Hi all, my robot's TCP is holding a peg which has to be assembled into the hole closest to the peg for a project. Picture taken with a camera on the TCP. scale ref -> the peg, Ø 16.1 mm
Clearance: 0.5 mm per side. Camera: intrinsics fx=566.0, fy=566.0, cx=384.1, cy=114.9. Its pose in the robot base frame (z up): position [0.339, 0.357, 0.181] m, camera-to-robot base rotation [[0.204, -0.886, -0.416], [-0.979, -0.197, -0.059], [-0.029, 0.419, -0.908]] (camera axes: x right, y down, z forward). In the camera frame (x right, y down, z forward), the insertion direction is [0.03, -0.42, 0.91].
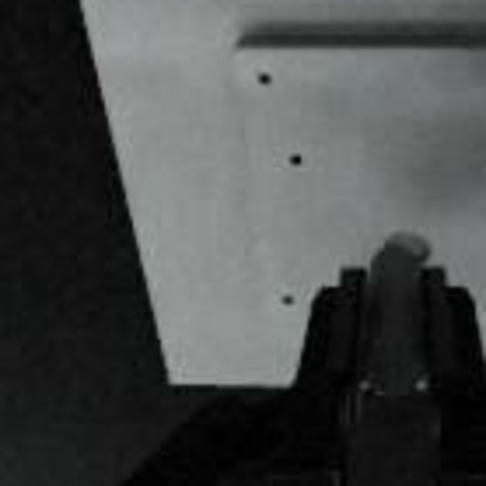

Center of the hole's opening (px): [407, 251]
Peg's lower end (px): [394, 268]
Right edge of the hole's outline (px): [431, 251]
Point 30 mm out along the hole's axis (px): [407, 312]
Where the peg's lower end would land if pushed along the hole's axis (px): [395, 229]
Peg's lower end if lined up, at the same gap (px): [407, 291]
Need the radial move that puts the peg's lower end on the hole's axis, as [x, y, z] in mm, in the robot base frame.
[-8.5, -6.2, 0.0]
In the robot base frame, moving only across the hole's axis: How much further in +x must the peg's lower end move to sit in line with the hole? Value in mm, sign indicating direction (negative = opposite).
-8.5
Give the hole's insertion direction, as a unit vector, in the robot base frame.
[0.00, 0.00, -1.00]
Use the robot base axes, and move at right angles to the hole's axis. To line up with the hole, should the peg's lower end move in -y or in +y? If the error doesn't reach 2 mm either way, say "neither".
-y
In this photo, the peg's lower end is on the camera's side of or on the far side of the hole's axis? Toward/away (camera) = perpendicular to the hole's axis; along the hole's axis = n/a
Camera's side
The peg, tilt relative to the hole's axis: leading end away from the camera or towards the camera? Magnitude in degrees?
12 deg away
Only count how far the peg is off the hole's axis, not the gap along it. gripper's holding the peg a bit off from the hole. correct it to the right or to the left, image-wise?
to the right
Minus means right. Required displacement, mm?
-4.3 mm
